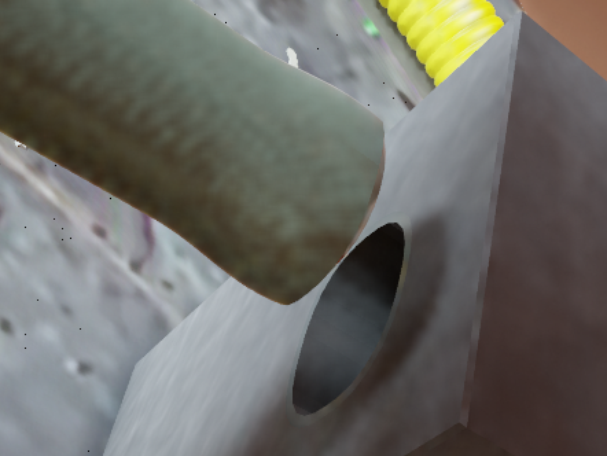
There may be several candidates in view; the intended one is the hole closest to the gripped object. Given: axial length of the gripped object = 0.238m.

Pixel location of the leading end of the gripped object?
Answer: (340, 217)
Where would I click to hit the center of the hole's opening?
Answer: (347, 316)
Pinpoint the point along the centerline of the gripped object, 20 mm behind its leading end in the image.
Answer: (189, 121)
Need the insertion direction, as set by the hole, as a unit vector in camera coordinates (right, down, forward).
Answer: [0.76, 0.46, 0.47]
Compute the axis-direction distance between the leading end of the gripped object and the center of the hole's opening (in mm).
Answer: 11.7
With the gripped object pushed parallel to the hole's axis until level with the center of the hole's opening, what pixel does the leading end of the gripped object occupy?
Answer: (418, 268)
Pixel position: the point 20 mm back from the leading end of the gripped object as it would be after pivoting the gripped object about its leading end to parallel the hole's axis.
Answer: (190, 120)
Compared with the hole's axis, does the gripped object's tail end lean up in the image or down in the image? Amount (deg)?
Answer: 0°
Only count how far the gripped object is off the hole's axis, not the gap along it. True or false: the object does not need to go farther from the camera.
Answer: False
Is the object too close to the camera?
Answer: Yes.
